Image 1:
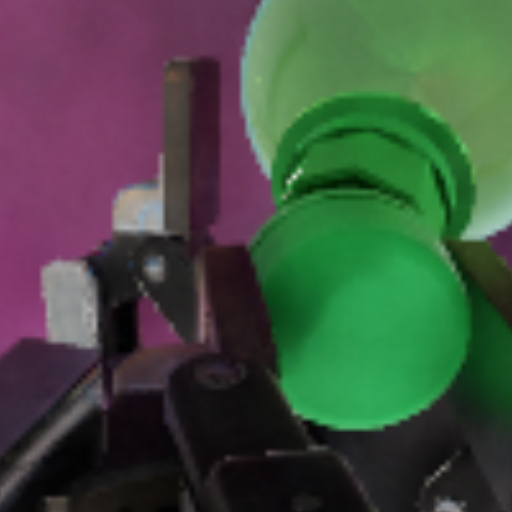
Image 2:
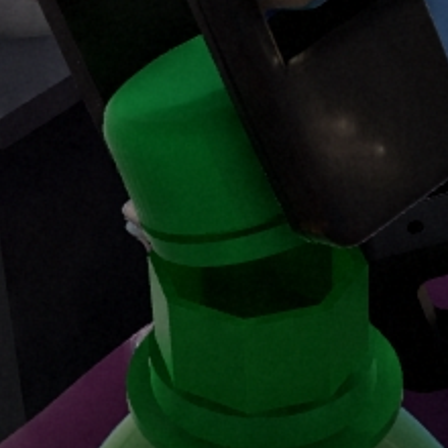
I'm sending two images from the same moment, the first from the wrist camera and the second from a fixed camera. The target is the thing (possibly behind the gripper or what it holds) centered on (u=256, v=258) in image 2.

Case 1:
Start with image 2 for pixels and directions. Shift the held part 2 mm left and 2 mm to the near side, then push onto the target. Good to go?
Not yet. Tilt the held part's rear end 18° right and 10° to the near side, pivoting on its leading end. Then make that move, and guide it straight on.
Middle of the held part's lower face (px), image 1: (342, 285)
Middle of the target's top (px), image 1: (349, 241)
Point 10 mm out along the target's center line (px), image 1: (336, 275)
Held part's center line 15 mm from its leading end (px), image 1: (360, 332)
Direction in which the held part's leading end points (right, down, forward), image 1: [0.03, -0.31, 0.95]
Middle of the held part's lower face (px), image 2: (273, 193)
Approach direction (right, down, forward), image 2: [0.14, 0.83, 0.54]
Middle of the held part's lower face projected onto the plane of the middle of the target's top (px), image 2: (275, 245)
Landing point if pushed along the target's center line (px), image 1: (351, 260)
